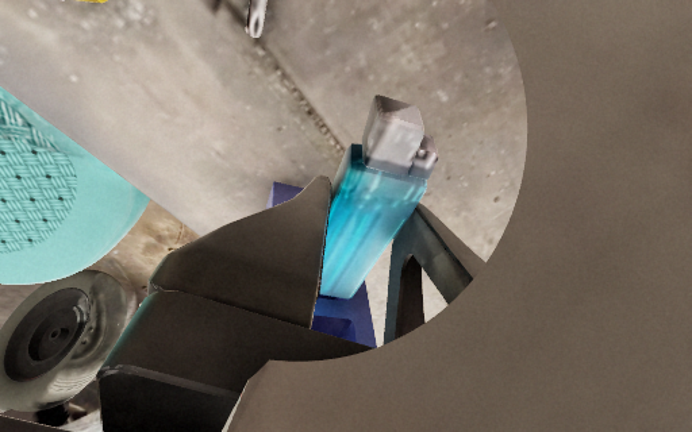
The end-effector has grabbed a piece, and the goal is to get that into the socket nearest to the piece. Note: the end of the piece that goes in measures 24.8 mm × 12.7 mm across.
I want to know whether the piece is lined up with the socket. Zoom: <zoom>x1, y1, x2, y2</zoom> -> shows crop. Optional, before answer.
<zoom>260, 50, 570, 360</zoom>
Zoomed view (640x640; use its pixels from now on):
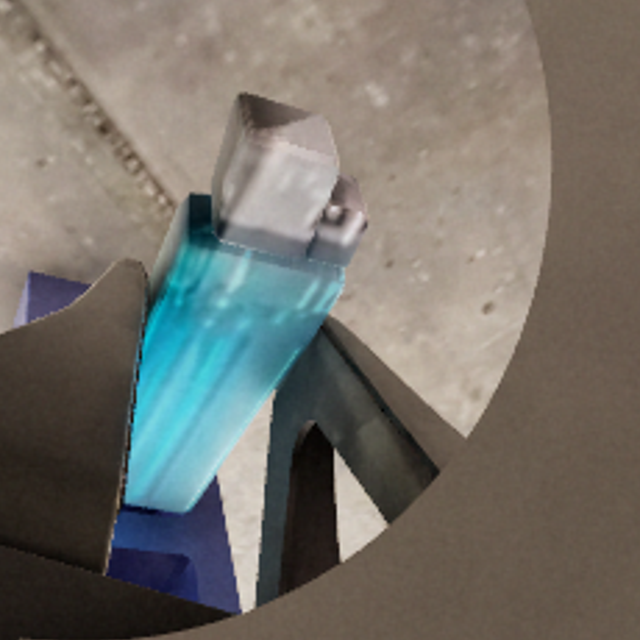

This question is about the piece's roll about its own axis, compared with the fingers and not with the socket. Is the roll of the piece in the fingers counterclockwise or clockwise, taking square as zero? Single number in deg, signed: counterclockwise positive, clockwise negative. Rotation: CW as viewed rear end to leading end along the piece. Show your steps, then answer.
Across its leading end, its midline runs from (73, 476) to (187, 493)
Square in the fingers, that would run from (74, 468) to (187, 501)
So it's rolled about 9° counterclockwise
Answer: +9

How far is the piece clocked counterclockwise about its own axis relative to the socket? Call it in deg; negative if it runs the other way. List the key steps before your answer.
Across its leading end, its midline runs from (73, 476) to (187, 493)
Matched to the socket, that would run from (73, 478) to (187, 491)
So it's rolled about 2° clockwise
Answer: -2

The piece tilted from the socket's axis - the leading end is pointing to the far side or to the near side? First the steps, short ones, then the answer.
If it were straight, the piece would be seen about 44° from end-on
It's seen about 35° from end-on
Its rear end leans 44 - 35 = 9° to the near side, so its leading end points to the far side
Answer: far side

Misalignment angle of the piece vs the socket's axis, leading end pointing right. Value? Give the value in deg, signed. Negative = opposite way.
0

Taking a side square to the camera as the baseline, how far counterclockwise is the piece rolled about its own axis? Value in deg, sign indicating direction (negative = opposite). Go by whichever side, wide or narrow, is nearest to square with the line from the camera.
+21
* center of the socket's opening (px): (123, 483)
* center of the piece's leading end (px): (131, 485)
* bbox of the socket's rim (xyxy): [57, 450, 185, 518]
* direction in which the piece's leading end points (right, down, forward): [-0.30, 0.65, 0.70]
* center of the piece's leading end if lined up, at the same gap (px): (124, 479)
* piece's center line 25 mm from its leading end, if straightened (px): (176, 394)
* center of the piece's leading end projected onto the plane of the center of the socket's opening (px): (129, 488)
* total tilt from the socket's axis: 9°
